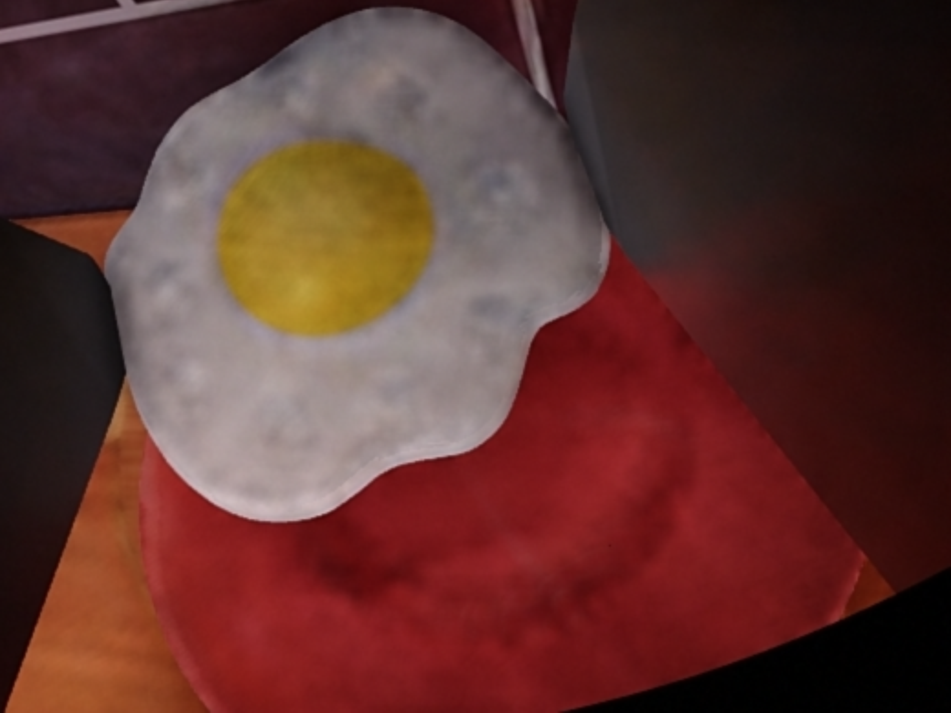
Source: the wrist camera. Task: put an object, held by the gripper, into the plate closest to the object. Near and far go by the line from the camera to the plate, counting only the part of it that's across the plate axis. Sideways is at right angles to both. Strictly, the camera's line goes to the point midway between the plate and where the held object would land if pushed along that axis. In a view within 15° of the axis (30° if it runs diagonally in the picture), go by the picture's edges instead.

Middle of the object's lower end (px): [341, 252]
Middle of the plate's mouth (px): [473, 410]
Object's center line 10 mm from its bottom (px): [318, 220]
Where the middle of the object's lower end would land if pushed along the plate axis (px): [412, 365]
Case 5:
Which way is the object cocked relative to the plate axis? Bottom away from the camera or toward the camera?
Away
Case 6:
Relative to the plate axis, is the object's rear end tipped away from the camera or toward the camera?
Toward
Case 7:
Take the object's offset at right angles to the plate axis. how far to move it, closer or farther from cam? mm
closer, 11 mm
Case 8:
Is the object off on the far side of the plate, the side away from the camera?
Yes
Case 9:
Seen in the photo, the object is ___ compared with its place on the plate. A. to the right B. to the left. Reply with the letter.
B
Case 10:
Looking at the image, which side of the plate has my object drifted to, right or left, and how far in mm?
Left, 4 mm
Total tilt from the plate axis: 16.7°
